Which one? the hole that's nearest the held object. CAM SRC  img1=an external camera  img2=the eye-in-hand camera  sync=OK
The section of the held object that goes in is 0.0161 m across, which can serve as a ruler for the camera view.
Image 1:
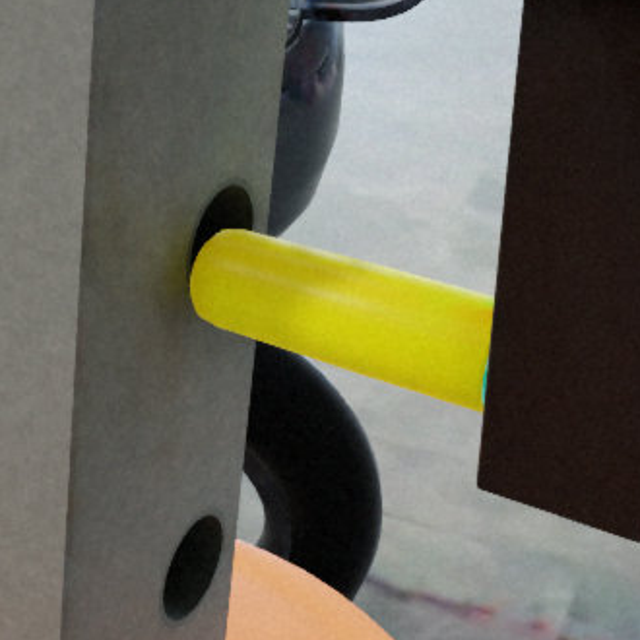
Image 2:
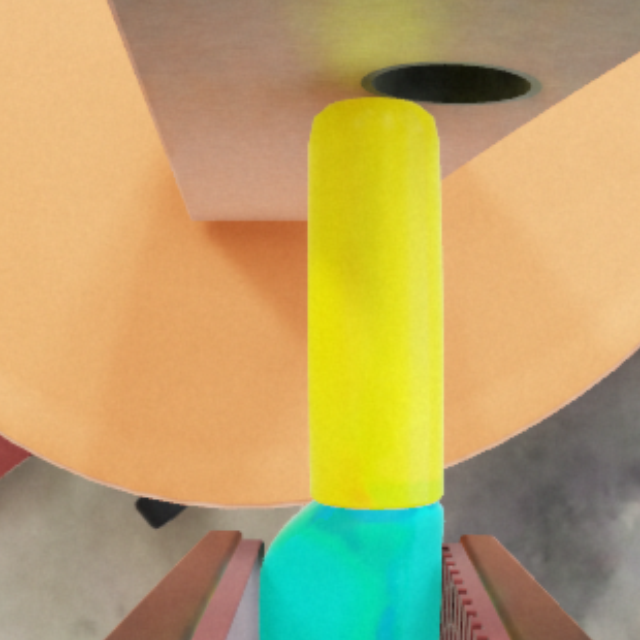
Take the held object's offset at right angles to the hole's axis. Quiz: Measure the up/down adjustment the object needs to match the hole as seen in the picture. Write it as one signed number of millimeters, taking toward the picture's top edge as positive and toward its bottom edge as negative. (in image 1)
+5.0 mm
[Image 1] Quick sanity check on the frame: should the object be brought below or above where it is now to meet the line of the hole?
Above
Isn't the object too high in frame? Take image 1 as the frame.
No
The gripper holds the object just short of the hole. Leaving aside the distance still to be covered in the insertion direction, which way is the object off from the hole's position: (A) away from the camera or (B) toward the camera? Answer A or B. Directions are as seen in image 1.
B
